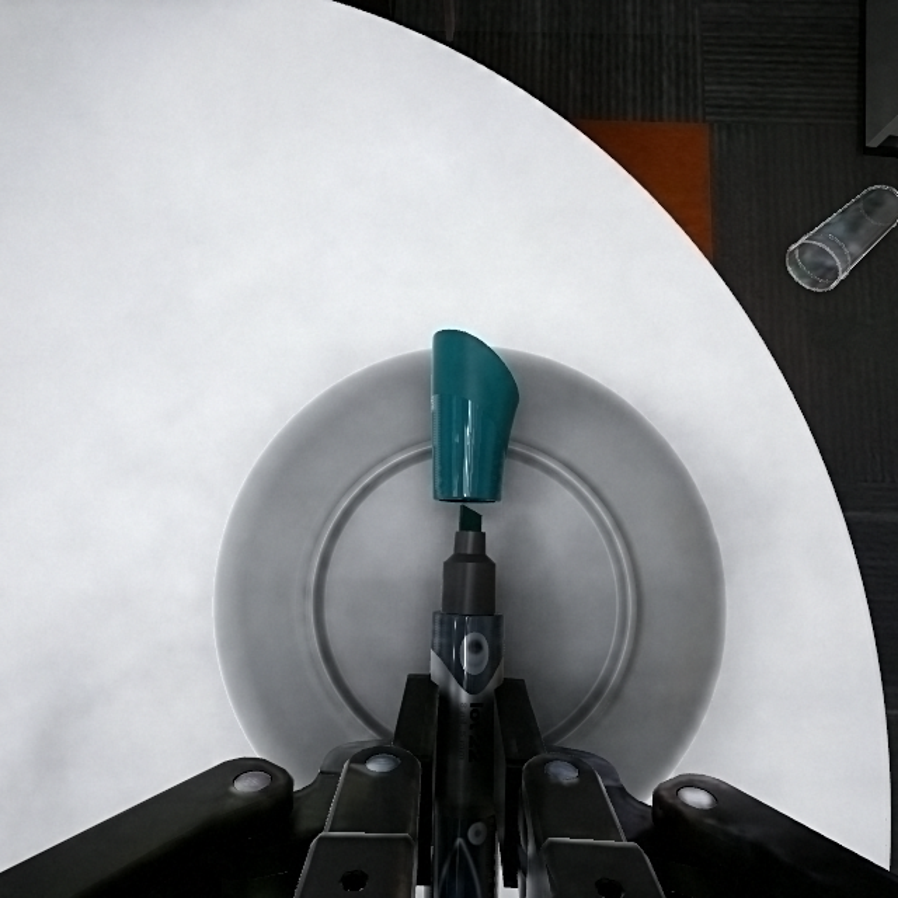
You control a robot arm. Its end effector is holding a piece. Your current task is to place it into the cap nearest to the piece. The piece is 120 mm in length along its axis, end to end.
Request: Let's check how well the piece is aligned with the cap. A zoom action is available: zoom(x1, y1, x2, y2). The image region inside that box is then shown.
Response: zoom(380, 460, 560, 640)
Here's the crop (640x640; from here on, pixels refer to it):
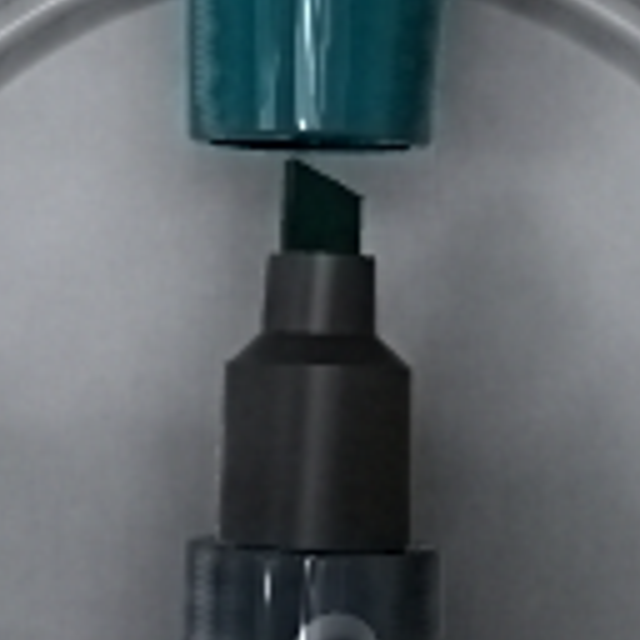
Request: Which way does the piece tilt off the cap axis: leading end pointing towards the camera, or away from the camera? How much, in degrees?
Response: 3 degrees away
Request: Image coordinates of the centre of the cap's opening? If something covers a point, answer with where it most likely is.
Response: x=309, y=145
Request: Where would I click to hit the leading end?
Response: x=311, y=160
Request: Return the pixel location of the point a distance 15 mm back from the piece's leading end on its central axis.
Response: x=304, y=394
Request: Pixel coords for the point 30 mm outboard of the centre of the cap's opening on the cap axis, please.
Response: x=296, y=608
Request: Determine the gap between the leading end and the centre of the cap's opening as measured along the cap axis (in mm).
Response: 1.2
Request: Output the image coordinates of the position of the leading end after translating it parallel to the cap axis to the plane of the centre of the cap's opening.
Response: x=311, y=142
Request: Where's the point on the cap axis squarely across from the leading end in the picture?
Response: x=308, y=163
